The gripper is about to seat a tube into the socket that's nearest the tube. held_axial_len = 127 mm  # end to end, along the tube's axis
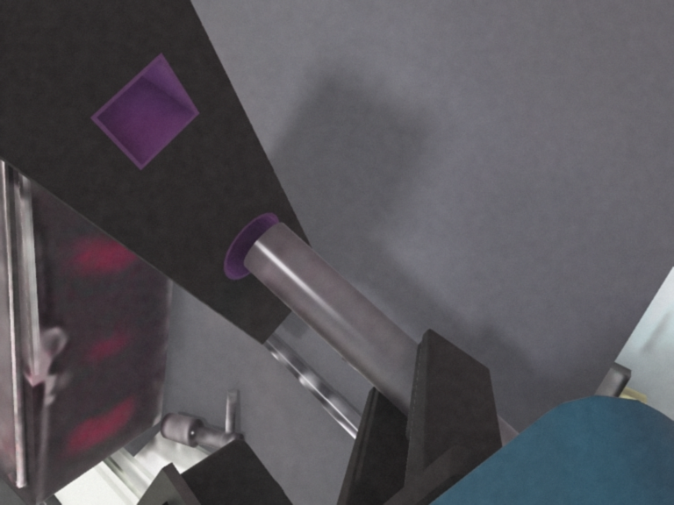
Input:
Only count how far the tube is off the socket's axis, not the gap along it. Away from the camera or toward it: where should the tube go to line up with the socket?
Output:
Away from it

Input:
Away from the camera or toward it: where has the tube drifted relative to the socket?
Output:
Toward it

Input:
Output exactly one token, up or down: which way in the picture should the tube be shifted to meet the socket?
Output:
down

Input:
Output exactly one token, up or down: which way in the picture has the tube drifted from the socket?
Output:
up

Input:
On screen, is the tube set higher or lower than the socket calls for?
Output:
higher

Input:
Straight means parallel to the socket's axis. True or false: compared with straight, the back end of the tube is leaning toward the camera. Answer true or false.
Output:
false

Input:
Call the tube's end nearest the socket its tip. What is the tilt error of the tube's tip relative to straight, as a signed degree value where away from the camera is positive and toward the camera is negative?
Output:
-11°

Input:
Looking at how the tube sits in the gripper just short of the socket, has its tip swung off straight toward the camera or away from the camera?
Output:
Its tip has swung 11° toward the camera.

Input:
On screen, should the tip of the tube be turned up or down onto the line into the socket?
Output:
down

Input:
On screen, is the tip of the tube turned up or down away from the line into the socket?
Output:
up
